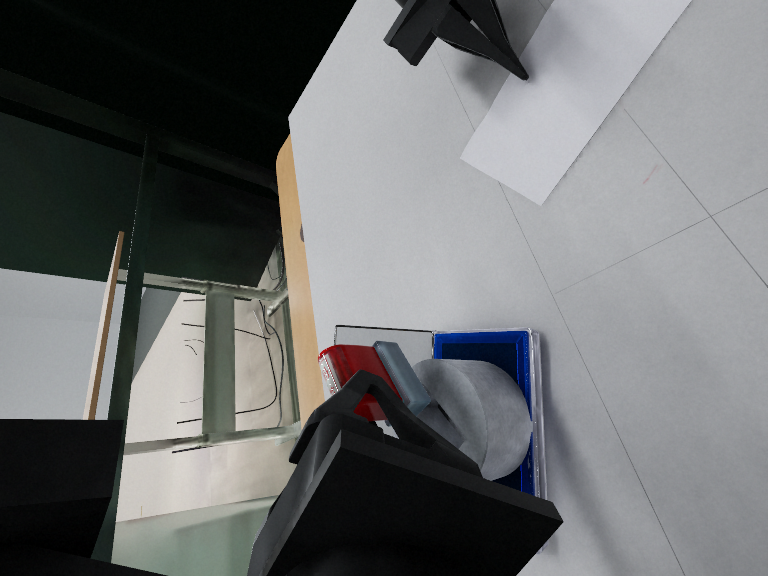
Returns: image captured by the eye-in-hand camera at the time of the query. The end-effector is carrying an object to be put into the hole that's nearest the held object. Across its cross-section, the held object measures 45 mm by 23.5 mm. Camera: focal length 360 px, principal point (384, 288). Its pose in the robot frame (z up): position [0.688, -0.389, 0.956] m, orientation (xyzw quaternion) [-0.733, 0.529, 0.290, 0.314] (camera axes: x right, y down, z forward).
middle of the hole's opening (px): (433, 422)
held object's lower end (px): (402, 381)
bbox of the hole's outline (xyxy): [405, 382, 466, 466]
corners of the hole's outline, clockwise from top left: (422, 382), (466, 438), (445, 466), (405, 409)
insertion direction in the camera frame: [0.76, 0.15, 0.63]
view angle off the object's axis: 44 degrees
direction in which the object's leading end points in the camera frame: [0.73, 0.17, 0.66]
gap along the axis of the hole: 24.8 mm
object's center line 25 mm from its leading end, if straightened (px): (370, 382)
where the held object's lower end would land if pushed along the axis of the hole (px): (429, 381)

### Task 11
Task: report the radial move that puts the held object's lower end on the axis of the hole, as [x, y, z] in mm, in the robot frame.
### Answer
[-22.4, -12.9, 0.0]

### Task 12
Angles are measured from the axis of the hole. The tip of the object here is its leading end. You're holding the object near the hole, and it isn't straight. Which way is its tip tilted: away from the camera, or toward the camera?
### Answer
away

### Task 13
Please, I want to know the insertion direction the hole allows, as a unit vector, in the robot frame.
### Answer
[0.00, 0.00, -1.00]

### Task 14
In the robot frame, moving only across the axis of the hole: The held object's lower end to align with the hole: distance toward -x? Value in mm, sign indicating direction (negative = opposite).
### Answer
22.4

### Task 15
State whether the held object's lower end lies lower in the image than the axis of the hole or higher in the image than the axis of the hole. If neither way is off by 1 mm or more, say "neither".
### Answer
higher

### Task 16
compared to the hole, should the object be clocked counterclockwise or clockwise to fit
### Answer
counterclockwise

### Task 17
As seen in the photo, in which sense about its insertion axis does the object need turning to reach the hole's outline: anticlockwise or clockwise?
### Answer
anticlockwise
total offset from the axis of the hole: 25.8 mm
